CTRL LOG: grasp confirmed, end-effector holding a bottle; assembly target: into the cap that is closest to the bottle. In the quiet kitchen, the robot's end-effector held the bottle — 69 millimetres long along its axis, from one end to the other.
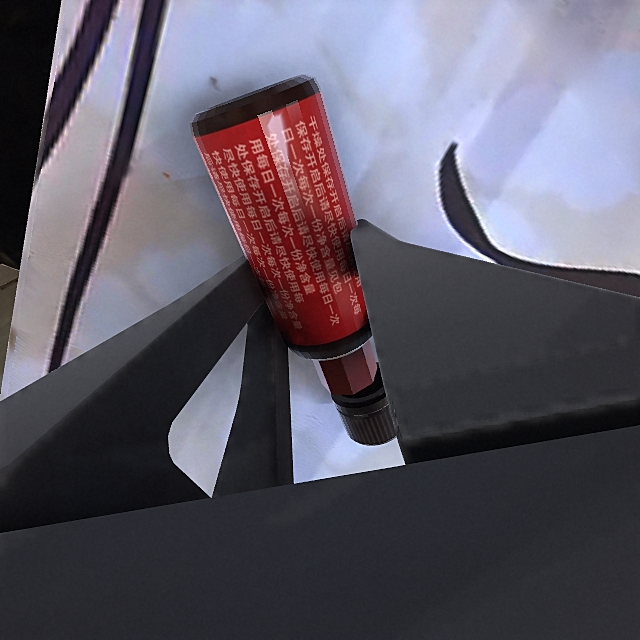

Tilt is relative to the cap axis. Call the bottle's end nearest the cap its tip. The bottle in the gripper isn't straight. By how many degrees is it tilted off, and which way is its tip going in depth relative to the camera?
6°, tip away from the camera

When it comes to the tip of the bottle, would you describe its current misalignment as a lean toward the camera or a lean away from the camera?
Away

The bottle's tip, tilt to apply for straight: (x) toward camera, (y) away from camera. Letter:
x

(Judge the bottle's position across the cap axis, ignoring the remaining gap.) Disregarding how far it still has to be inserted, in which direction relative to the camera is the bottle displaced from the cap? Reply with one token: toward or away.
toward

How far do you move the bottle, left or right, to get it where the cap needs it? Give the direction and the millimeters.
3 mm right
